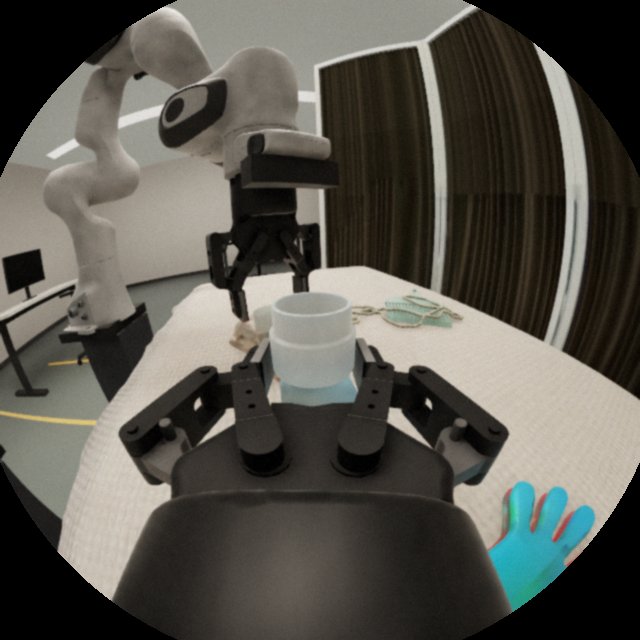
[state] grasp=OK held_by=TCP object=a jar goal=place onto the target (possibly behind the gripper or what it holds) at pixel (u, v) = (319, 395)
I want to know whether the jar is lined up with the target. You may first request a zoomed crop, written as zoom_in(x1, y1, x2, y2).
zoom_in(220, 280, 410, 470)
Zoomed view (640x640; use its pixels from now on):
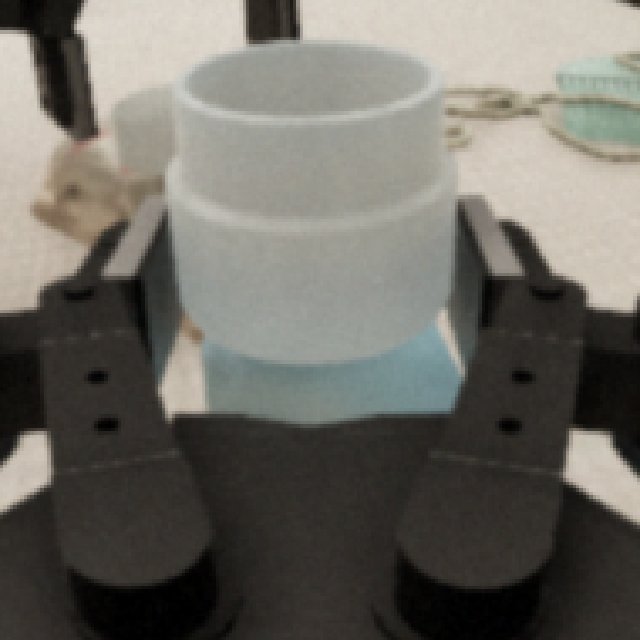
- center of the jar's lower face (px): (315, 286)
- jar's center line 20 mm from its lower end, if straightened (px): (309, 189)

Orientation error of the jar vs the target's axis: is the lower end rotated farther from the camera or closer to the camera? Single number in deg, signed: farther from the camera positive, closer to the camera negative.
-1

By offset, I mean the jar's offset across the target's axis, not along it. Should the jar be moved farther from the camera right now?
No

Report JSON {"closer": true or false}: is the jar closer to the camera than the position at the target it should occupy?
{"closer": false}
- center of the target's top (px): (335, 388)
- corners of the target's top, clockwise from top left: (201, 334), (425, 303), (500, 447), (216, 495)
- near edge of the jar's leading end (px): (319, 368)
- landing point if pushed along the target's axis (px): (321, 379)
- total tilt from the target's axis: 1 degree
